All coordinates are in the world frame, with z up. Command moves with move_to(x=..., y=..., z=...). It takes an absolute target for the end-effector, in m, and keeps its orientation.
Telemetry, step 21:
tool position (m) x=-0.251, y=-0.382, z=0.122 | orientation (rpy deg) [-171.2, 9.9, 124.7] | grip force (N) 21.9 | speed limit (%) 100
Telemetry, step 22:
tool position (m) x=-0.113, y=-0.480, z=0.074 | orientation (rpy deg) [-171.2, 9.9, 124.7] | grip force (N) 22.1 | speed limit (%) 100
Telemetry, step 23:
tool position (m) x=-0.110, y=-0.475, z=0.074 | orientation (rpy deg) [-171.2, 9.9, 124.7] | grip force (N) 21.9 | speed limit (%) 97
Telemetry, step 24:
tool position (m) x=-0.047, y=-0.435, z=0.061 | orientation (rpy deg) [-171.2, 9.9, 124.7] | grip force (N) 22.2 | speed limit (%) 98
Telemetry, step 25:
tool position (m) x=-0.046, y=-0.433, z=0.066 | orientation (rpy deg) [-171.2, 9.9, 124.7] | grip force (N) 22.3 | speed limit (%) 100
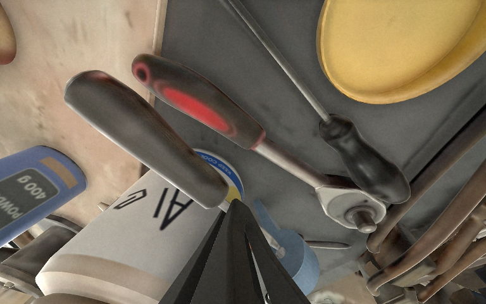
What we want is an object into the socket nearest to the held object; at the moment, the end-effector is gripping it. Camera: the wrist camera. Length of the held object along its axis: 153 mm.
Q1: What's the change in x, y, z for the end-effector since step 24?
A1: x=0.001, y=0.002, z=0.005
